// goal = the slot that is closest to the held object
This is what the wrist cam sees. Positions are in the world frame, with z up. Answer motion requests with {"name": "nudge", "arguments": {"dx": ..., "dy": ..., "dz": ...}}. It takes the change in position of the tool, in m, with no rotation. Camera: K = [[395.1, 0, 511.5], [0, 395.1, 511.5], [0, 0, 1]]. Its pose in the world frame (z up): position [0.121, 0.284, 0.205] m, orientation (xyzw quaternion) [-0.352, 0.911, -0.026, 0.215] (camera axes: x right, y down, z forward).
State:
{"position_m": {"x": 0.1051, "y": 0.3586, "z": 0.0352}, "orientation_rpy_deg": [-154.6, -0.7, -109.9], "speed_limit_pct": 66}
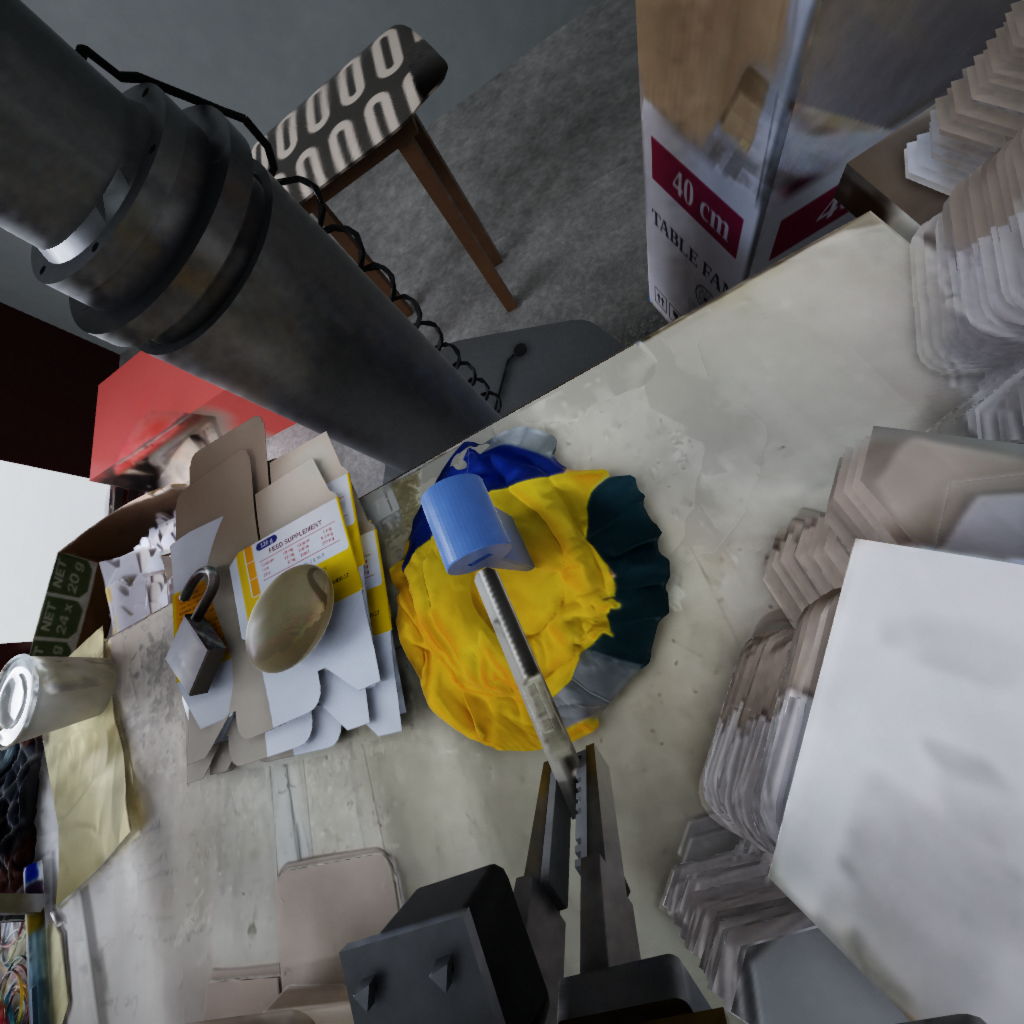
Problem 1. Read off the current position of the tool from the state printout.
{"x": 0.1051, "y": 0.3586, "z": 0.0352}
